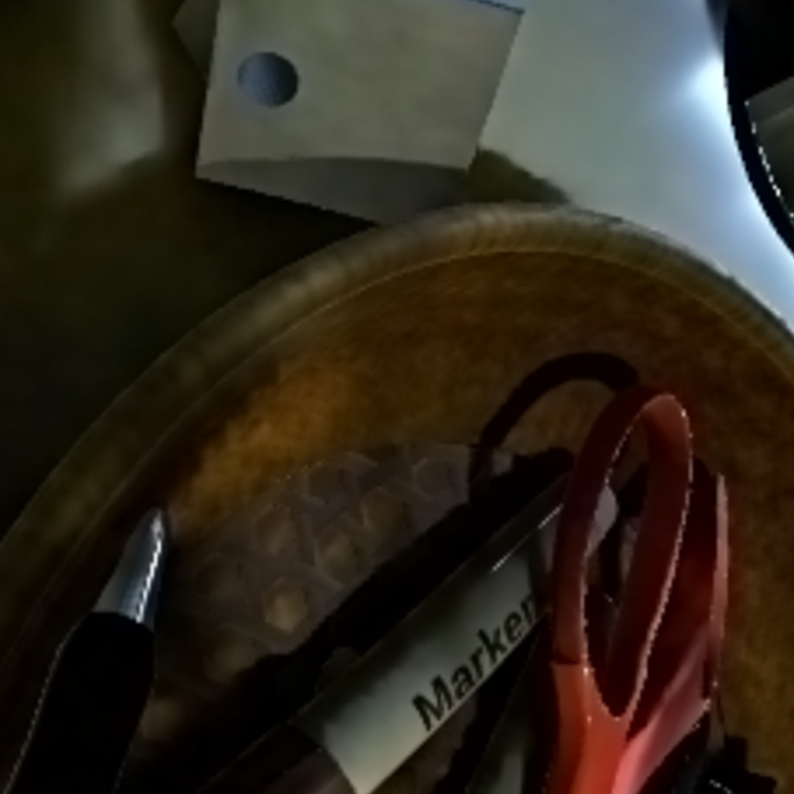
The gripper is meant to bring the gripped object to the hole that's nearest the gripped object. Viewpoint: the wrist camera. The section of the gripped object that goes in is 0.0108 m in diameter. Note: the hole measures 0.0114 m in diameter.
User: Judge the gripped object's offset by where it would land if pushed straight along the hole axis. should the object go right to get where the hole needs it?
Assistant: no
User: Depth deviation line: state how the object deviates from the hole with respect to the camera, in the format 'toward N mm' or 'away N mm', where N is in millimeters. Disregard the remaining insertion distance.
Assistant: away 5.4 mm
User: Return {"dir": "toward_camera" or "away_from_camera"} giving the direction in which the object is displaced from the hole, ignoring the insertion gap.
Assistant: {"dir": "away_from_camera"}
